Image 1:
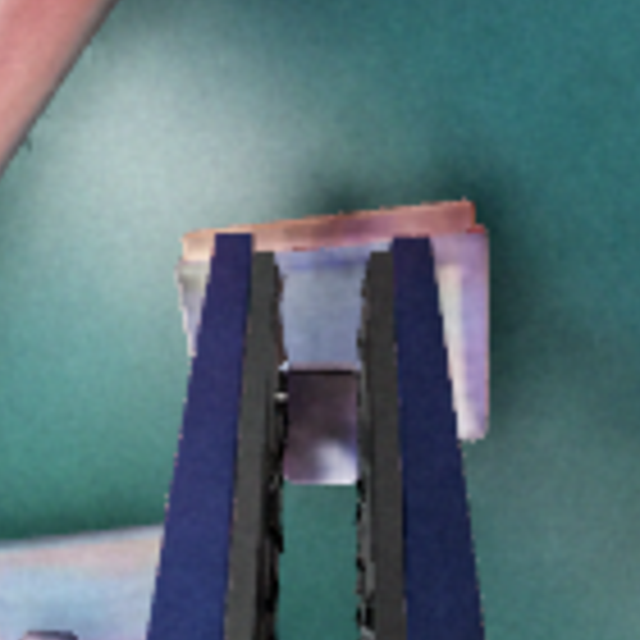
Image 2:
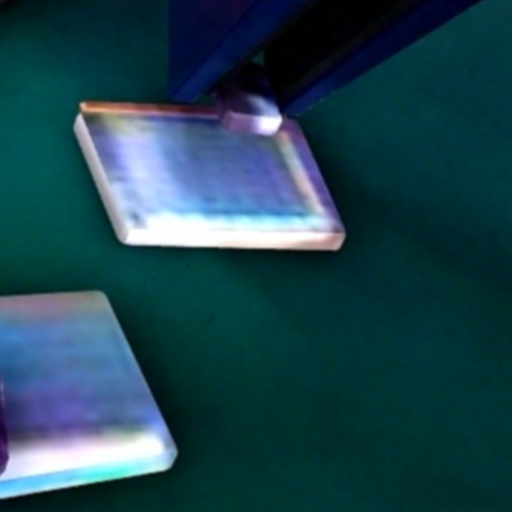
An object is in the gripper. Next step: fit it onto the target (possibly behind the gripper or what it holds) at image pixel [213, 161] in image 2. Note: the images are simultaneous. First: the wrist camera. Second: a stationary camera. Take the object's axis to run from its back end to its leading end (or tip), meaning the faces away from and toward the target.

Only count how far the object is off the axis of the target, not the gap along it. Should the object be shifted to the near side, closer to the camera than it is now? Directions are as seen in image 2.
No
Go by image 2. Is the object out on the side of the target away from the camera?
No
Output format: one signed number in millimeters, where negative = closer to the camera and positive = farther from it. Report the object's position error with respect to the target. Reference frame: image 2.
-4.8
